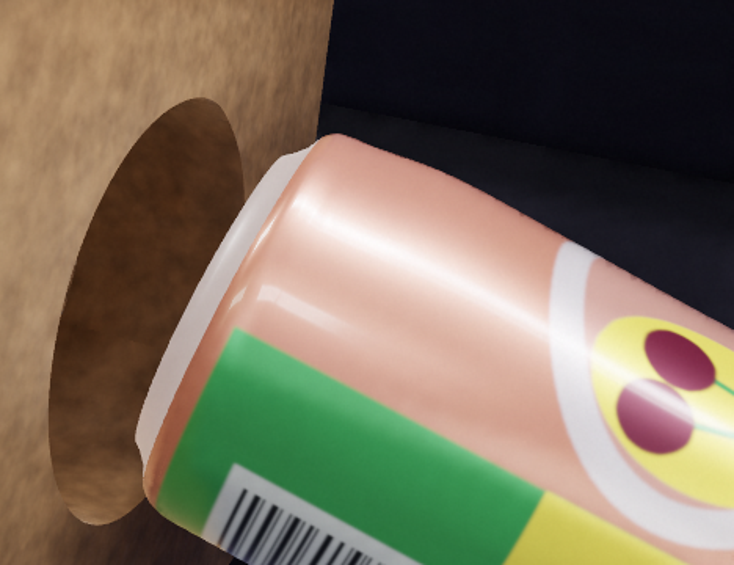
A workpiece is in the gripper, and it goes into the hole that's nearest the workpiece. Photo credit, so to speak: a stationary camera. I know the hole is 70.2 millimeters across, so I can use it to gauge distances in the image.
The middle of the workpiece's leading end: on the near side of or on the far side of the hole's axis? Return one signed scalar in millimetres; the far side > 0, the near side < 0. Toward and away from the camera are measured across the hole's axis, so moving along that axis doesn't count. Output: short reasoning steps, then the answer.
Leading end at (213, 298), hole at (161, 312)
Gap along the axis ≈ 8.7 mm
Pushed straight in, it lands at (164, 285)
Its miss has a component of 4.0 px to the near side
Scale that way ≈ 2.3 px/mm
Offset = 4.0 / 2.3 = 1.7 mm
So: -1.7
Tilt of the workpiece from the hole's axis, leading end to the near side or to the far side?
Near side
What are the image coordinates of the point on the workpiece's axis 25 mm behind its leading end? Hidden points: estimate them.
(354, 372)
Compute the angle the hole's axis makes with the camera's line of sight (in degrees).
68
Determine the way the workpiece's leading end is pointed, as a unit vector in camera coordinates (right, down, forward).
[-0.88, -0.46, 0.11]
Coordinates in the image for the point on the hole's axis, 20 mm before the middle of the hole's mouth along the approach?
(276, 342)
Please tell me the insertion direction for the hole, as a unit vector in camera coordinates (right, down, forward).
[-0.92, -0.23, 0.32]
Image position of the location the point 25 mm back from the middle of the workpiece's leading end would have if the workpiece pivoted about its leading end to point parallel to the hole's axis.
(364, 337)
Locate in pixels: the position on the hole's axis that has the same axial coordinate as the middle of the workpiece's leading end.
(210, 325)
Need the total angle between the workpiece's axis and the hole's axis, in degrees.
18
